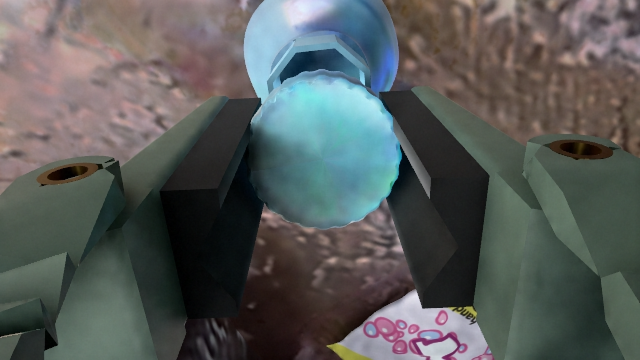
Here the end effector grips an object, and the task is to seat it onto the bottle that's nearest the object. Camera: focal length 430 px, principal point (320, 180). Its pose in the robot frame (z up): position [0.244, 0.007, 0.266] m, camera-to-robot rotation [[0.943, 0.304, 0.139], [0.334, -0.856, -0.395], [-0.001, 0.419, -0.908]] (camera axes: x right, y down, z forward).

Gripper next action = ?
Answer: Tilt the object's back end 7° to the far side, pivoting on its leading end. Shift the object 8 mm to the near side. Then push it straight on.
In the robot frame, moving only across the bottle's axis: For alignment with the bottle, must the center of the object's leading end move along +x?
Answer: No
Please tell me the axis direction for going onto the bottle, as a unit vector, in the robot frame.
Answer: [0.00, 0.00, -1.00]
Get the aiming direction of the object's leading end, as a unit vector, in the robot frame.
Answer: [0.03, -0.12, -0.99]
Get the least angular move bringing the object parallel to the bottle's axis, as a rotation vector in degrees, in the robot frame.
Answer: [7, 2, 0]
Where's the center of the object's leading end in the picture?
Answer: (322, 137)
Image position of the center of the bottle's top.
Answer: (320, 96)
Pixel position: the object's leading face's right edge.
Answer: (389, 137)
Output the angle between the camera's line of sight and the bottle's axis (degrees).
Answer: 14°
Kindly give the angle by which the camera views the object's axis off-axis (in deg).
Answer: 12°
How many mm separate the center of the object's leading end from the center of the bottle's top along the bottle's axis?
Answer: Unclear when looking along the axis: about 4 to 16 mm. A look from the side would settle it.
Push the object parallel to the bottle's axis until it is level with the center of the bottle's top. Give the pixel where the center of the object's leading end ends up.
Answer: (322, 129)
